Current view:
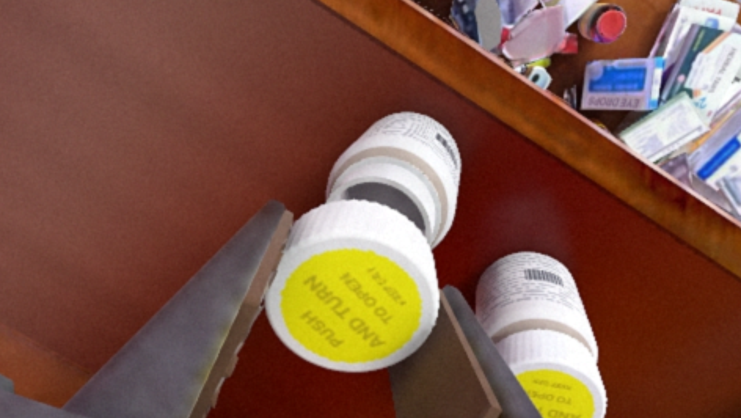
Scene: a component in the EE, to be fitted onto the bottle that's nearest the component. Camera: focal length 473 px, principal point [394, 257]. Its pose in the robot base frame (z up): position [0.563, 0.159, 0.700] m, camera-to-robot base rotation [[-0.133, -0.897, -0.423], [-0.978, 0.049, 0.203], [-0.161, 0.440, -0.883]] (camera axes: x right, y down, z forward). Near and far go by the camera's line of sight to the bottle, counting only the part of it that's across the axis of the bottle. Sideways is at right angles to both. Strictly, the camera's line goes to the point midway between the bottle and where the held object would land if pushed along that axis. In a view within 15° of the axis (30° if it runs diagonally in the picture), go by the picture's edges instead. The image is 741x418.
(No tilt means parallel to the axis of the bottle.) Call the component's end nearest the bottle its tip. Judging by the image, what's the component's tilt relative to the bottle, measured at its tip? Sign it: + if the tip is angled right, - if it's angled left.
-10°
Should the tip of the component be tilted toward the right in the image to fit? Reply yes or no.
yes
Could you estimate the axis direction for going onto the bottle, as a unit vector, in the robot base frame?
[0.00, 0.00, -1.00]
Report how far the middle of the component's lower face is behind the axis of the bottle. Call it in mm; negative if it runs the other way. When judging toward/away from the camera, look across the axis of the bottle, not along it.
1.7
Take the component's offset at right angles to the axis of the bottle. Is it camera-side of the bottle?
No.
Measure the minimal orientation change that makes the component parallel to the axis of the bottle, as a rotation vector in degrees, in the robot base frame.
[-9, 5, 0]
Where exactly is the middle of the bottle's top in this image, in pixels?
[375, 231]
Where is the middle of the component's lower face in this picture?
[355, 272]
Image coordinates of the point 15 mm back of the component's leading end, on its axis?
[351, 310]
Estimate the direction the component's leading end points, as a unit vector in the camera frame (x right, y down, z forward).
[-0.01, -0.51, 0.86]
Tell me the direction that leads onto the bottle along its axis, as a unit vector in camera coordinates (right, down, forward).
[0.16, -0.44, 0.88]
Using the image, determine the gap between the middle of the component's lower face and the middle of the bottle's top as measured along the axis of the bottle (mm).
21.2 mm
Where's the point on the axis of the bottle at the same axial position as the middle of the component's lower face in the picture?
[357, 266]
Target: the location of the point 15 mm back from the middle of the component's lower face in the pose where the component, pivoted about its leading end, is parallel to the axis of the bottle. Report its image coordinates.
[339, 305]
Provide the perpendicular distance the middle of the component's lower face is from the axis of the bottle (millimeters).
1.7 mm
